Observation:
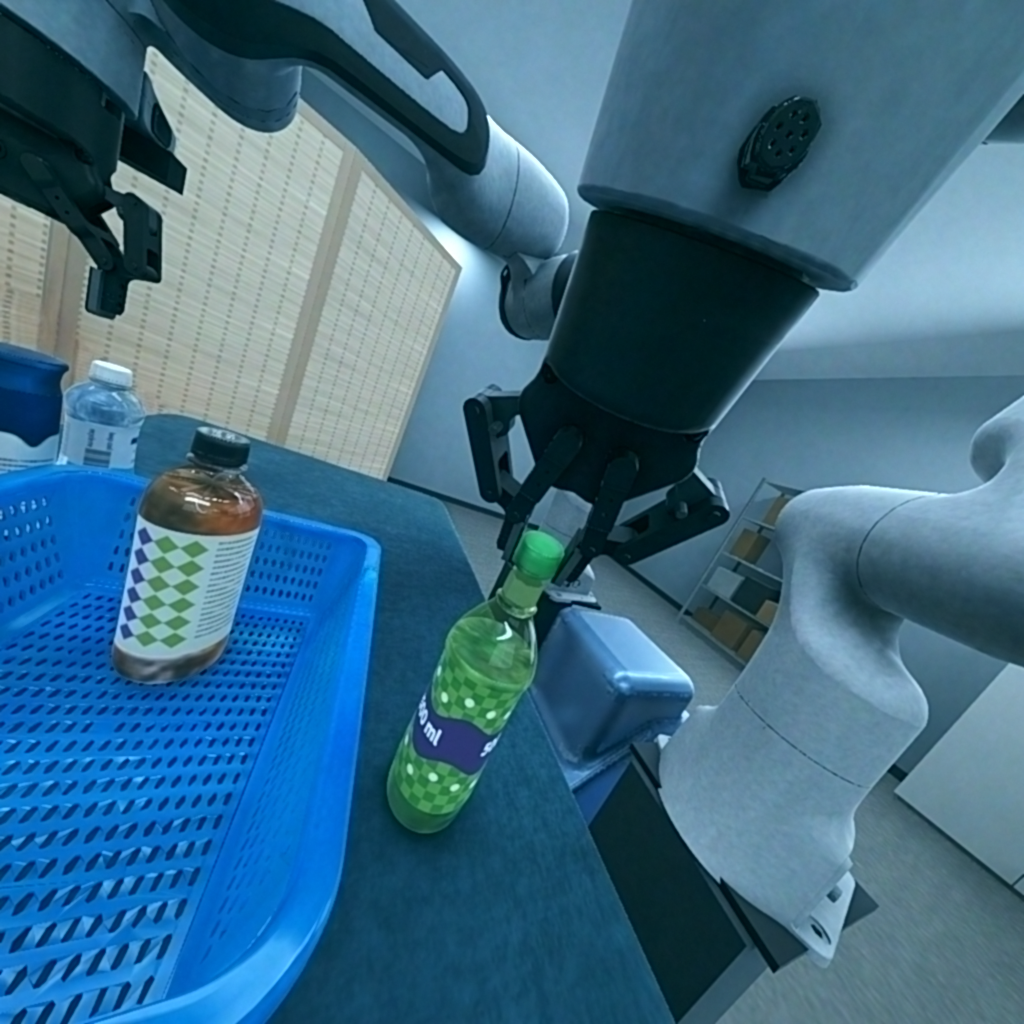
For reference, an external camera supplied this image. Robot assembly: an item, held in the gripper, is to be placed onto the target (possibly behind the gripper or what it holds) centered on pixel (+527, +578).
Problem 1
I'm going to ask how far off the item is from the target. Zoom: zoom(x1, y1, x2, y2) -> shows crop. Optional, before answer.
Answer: zoom(480, 510, 580, 610)
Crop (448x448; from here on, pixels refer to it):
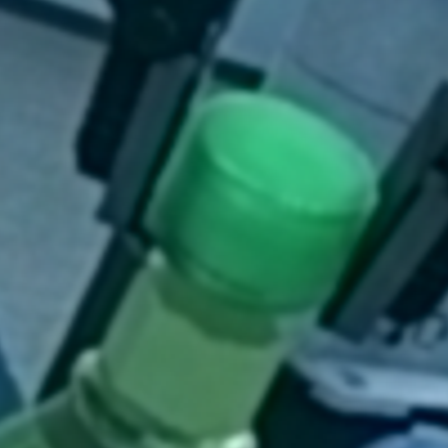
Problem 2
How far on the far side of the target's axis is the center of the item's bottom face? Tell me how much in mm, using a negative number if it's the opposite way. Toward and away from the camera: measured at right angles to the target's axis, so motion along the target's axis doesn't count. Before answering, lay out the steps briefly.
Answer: Bottom at (240, 245), target at (213, 306)
Gap along the axis ≈ 9.5 mm
Pushed straight on, it lands at (213, 299)
Its miss has a component of 6.8 px away from the camera
Scale that way ≈ 2.38 px/mm
Offset = 6.8 / 2.38 = 2.9 mm
So: 2.9
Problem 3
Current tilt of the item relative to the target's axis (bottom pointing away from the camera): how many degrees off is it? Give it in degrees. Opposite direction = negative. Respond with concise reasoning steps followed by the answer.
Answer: If it were straight, the item would be seen about 72° from end-on
It's seen about 56° from end-on
Its upper end leans 72 - 56 = 16° towards the camera, so its bottom points away from the camera
So: 16
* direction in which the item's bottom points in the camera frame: [-0.35, 0.82, 0.45]
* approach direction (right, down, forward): [-0.41, 0.89, 0.20]
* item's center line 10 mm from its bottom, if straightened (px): (268, 188)
